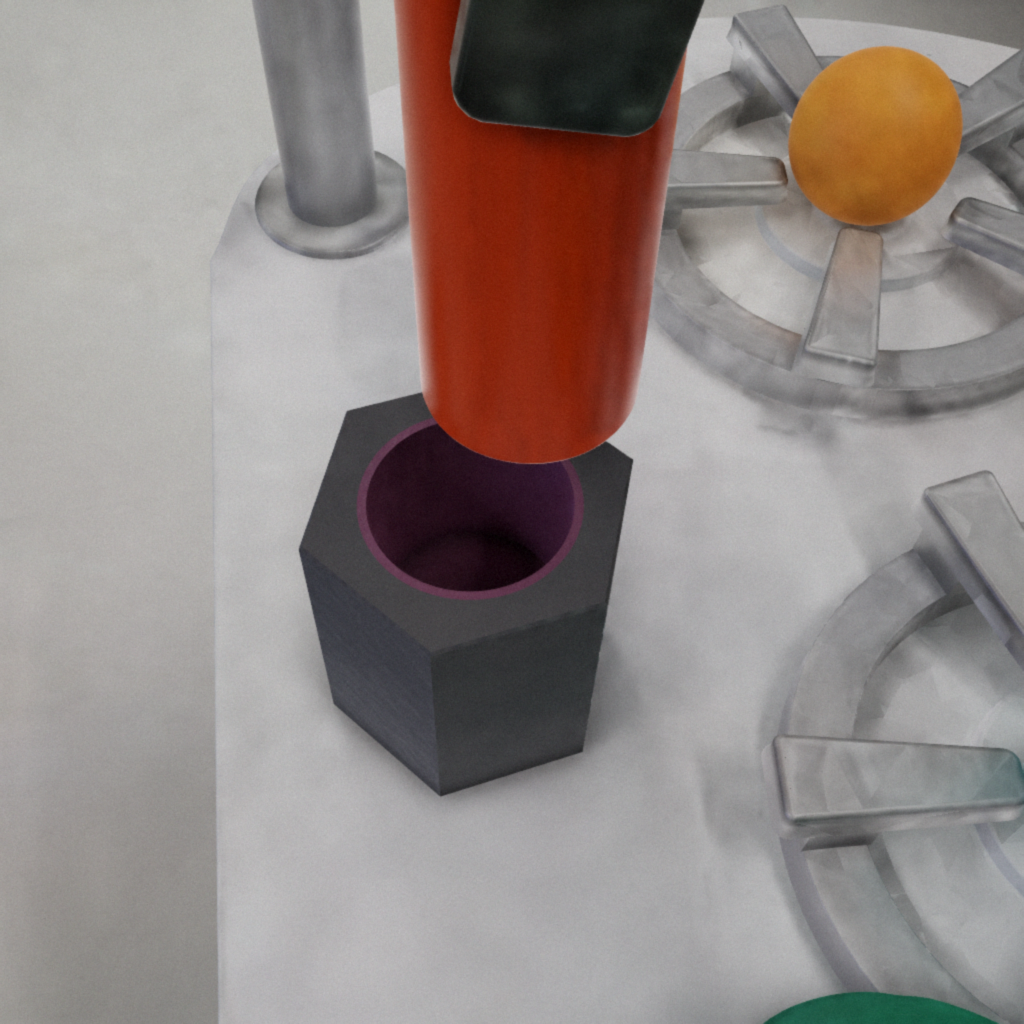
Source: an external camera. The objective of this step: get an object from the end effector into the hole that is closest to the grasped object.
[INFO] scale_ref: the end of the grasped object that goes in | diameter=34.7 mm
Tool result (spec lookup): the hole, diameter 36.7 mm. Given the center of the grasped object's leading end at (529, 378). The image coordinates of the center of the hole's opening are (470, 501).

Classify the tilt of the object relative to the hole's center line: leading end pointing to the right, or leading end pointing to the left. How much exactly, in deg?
0.5 deg right
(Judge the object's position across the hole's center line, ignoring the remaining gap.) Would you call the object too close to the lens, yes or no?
No
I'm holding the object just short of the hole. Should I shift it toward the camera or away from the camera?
I should shift it toward the camera.
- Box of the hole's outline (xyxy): [366, 419, 573, 591]
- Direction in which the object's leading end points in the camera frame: [-0.01, 0.56, 0.83]
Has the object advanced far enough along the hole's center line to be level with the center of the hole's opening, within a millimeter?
No
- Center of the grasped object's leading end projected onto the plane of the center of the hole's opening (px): (524, 481)
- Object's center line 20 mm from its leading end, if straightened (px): (534, 290)
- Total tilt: 0.5 deg
